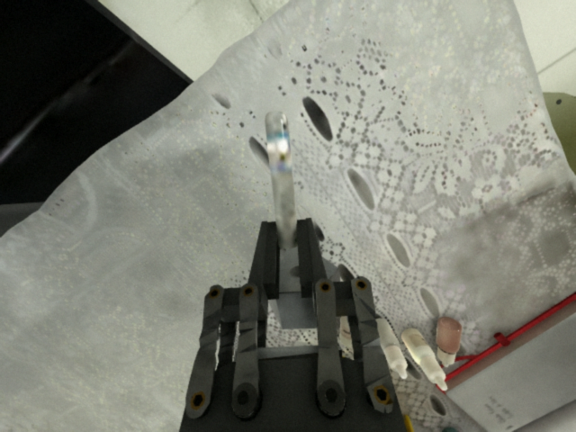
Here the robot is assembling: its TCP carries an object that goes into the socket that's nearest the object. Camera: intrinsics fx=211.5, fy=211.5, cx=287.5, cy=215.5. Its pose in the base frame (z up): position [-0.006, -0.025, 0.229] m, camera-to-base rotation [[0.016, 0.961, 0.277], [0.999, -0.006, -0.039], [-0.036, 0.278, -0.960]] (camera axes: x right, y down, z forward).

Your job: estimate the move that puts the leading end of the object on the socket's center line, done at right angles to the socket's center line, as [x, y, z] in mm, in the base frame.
[-0.8, 5.3, 1.9]

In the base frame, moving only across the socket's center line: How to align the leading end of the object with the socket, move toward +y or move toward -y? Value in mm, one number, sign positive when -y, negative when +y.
-5.3

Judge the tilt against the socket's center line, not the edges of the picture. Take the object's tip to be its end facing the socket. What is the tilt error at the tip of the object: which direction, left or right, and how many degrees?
Left, 4°

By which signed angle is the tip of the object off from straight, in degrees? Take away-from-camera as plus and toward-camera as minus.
+4°

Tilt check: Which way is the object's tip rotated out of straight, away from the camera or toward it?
The tip is rotated 4° away from the camera.

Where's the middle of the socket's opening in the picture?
(299, 270)

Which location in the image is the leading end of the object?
(288, 244)

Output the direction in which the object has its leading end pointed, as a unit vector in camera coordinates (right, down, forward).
[0.09, 0.94, 0.33]

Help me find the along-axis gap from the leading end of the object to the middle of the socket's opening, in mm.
24.6

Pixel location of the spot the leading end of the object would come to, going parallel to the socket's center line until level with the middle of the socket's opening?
(293, 270)

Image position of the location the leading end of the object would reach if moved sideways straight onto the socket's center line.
(295, 244)

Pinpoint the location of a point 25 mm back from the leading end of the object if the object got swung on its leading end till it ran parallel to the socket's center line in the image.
(283, 215)

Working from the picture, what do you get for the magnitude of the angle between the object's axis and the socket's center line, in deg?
6
